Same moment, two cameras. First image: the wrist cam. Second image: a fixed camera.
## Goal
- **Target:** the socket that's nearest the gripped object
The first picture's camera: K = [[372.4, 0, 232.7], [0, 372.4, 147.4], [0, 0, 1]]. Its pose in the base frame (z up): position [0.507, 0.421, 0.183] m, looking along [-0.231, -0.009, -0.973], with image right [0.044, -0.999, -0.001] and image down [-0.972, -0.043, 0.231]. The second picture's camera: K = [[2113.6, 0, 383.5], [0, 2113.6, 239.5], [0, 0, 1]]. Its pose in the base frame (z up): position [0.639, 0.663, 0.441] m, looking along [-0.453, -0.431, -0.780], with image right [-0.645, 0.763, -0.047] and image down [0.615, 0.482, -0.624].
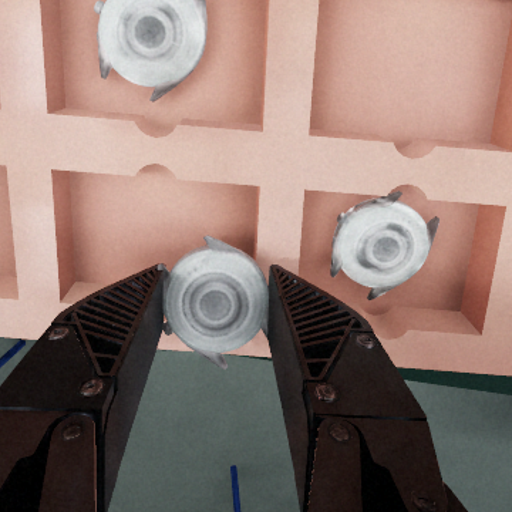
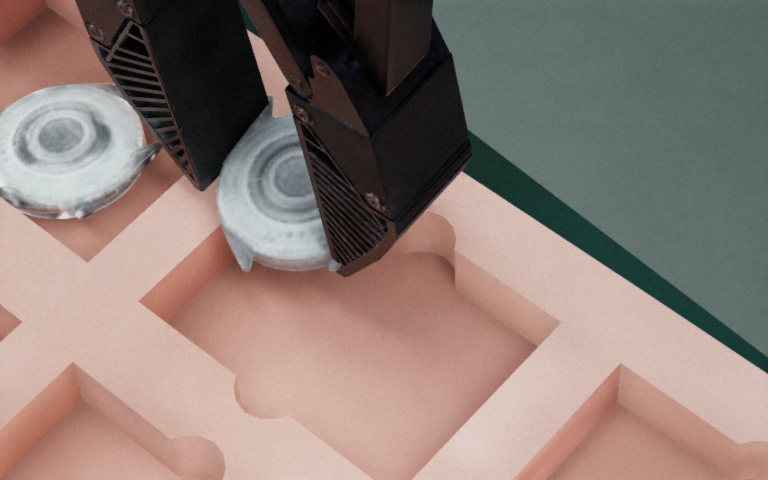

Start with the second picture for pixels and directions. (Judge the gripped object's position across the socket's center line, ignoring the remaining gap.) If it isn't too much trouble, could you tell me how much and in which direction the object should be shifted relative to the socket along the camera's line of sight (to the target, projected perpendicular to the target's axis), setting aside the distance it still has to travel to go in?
29.3 mm toward the camera

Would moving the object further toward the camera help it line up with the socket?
Yes

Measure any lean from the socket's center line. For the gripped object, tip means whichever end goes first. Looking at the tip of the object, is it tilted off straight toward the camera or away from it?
Away

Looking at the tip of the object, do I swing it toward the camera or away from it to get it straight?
Toward

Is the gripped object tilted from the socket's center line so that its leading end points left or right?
Right

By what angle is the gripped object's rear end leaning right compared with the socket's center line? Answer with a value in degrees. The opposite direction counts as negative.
-7

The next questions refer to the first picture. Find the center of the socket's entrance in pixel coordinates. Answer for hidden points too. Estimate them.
(157, 246)

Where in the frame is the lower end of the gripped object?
(216, 293)

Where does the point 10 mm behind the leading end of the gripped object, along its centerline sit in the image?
(215, 305)

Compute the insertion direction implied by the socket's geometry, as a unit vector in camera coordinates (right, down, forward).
[0.00, -0.23, 0.97]

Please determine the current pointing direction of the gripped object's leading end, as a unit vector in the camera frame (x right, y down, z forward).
[0.00, -0.05, 1.00]

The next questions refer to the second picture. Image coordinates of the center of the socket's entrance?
(347, 311)

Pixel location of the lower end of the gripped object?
(306, 198)

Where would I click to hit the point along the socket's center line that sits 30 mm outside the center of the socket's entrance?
(339, 232)

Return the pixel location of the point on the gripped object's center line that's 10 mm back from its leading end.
(298, 177)

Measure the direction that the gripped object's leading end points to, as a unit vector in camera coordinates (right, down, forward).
[0.16, 0.50, 0.85]

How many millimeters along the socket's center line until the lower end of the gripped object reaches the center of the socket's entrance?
8.0 mm

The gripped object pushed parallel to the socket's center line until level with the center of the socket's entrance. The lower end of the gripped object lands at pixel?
(309, 219)

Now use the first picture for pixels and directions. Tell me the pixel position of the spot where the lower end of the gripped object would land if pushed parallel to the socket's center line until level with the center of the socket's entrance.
(217, 281)
